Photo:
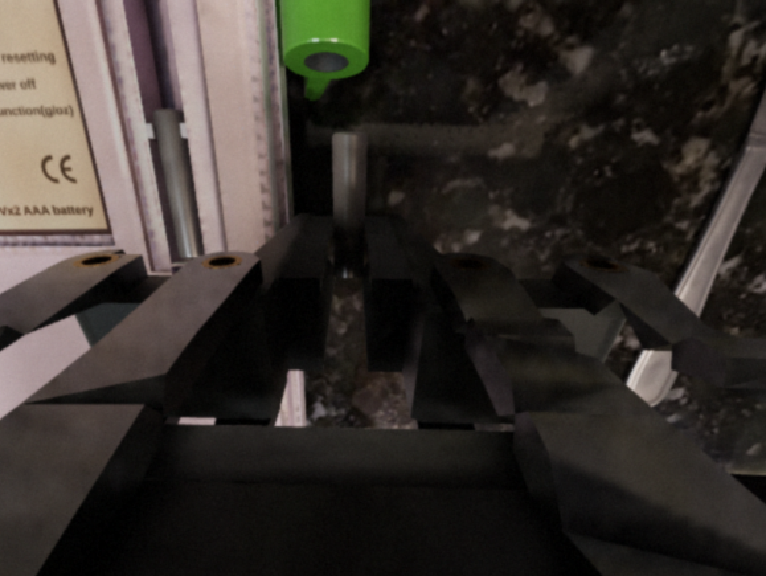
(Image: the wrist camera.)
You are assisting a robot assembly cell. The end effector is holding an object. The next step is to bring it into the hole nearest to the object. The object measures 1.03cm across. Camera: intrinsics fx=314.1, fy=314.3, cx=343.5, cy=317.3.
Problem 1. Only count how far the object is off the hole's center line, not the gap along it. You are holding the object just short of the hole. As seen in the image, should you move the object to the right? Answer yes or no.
No

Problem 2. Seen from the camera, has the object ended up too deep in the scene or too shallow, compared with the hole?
Too shallow

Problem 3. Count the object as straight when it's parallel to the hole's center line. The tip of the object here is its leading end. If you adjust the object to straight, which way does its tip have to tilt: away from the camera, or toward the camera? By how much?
Away from the camera, 6.8 degrees

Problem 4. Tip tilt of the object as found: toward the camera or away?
As found, the tip is tilted 6.8° toward the camera.

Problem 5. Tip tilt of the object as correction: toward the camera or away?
As correction, the tip should be tilted 6.8° away from the camera.
